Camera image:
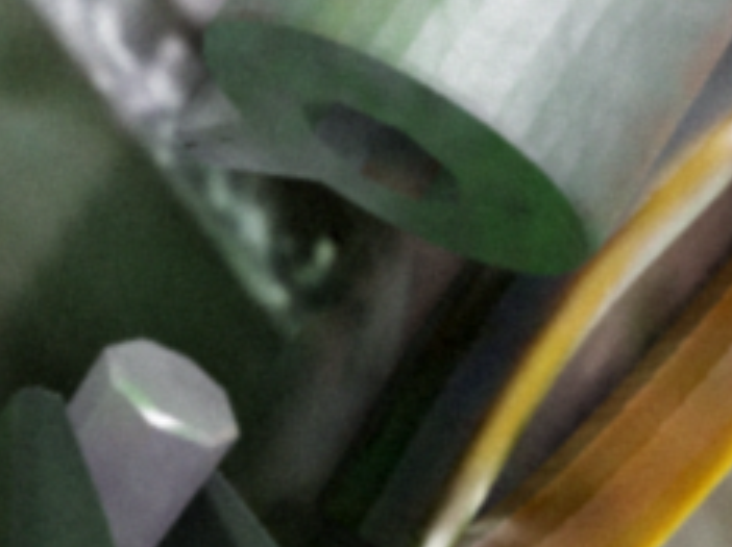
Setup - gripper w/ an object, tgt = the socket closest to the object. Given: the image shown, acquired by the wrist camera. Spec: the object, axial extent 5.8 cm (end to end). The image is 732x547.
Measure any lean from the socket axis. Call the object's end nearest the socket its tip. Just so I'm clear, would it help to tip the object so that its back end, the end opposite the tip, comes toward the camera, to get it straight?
Yes
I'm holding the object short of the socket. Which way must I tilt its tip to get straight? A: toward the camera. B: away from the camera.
B
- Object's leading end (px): [176, 384]
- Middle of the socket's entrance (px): [379, 154]
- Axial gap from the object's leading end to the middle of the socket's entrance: 2.45 cm
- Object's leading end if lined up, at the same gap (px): [210, 408]
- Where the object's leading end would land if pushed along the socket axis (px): [346, 131]
